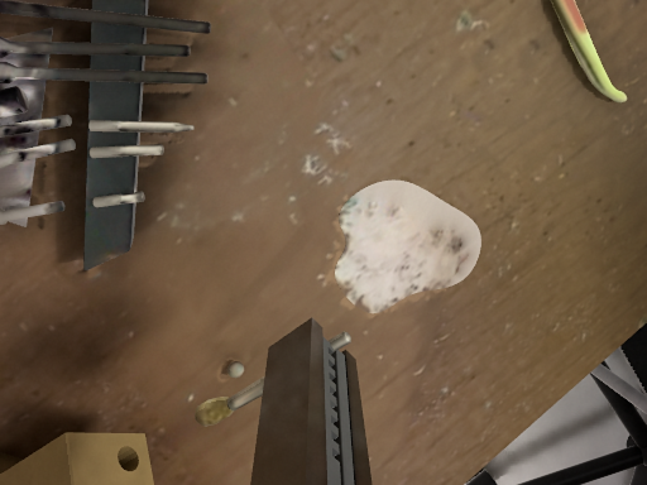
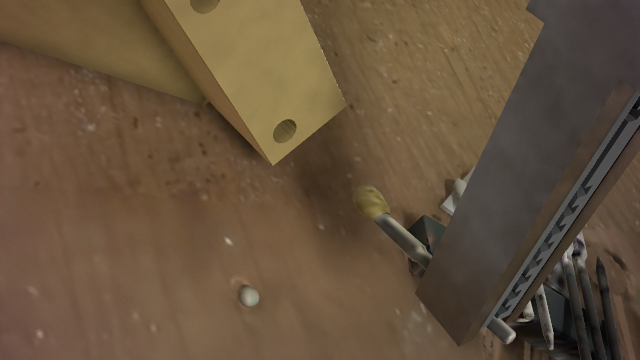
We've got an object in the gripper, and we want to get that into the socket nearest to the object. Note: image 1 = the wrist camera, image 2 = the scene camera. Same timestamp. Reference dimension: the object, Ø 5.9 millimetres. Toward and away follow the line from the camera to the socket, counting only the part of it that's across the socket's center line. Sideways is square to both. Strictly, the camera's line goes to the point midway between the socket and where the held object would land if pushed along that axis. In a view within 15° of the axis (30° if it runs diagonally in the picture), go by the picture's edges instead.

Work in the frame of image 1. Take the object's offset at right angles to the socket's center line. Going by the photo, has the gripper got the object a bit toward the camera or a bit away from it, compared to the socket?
A bit toward the camera, 1.6 mm.

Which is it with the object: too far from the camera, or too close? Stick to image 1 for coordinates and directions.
Too close to the camera, 1.6 mm.

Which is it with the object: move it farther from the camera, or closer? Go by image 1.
Move it farther from the camera, 1.6 mm.
